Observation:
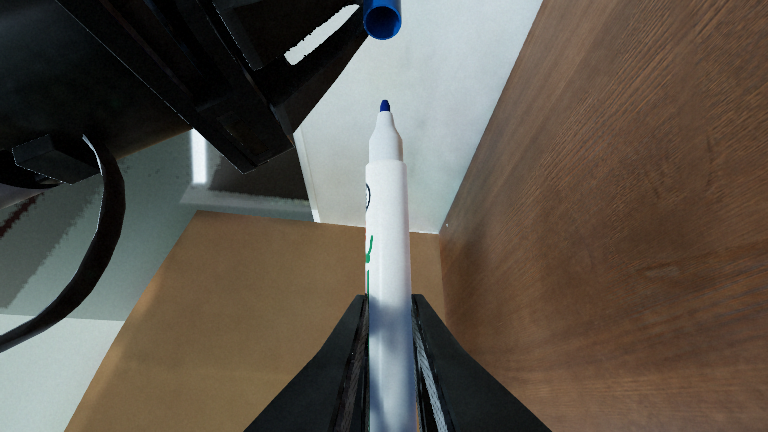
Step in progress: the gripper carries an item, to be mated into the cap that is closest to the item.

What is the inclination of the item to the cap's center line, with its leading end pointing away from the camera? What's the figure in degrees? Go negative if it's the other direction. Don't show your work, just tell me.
-6
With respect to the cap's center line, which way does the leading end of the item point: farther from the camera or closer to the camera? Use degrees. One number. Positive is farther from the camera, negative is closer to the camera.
-6
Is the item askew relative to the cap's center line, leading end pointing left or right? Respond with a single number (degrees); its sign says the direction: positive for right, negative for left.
-1
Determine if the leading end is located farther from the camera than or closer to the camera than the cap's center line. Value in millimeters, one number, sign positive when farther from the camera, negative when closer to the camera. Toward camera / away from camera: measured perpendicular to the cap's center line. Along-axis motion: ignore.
7
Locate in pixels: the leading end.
(384, 99)
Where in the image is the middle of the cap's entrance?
(382, 23)
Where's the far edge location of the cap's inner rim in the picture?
(382, 38)
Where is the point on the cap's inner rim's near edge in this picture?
(382, 6)
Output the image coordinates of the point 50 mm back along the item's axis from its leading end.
(387, 225)
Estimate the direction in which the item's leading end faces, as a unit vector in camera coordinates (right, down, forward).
[-0.02, -0.98, 0.18]
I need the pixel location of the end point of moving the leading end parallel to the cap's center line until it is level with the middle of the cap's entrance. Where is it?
(384, 39)
